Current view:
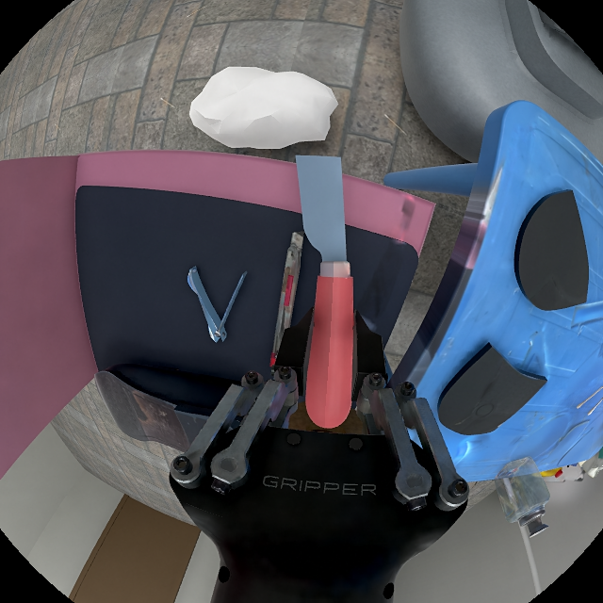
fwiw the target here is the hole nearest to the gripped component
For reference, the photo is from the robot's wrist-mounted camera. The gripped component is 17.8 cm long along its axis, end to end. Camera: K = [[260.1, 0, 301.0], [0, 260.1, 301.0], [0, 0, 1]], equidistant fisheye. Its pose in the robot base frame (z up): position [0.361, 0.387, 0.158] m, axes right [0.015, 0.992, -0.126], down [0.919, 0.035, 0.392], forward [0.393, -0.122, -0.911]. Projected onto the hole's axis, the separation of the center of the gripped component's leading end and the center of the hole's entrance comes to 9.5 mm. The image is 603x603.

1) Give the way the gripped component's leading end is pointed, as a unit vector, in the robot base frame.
[0.98, 0.02, 0.20]
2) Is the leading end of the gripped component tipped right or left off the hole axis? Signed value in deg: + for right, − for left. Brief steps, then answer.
Leading end at x=327, y=423
50 mm back along its center line: x=329, y=361
If it were straight, that would be at x=341, y=371
The difference has a component of 14.6 px left
At about 1.61 px/mm, that's 14.6 / 1.61 = 9.1 mm
Its tail end leans asin(9.1 / 50) = 10° that way, so its leading end points right
So: 10
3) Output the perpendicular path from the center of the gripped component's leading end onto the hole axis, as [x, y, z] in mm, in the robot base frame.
[0.2, 1.6, 2.2]
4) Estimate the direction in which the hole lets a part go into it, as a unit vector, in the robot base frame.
[0.99, -0.14, 0.00]
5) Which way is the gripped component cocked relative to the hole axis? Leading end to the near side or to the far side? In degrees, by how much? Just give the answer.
10° to the near side
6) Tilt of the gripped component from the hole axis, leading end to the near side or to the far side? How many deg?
10° to the near side
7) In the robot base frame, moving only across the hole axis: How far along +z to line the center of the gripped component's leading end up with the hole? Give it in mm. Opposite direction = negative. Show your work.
Move right ≈ 1.9 mm, along [0.13, 0.98, 0.17]
Move to the far side ≈ -1.9 mm, along [0.02, 0.17, -0.99]
z: 1.9 × 0.17 + -1.9 × -0.99 = 2.2 mm
So: 2.2
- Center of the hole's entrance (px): x=326, y=433
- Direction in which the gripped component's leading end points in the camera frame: [0.01, 0.98, 0.20]
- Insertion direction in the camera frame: [-0.12, 0.91, 0.41]
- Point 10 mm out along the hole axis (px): x=329, y=425
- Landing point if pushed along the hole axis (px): x=324, y=431
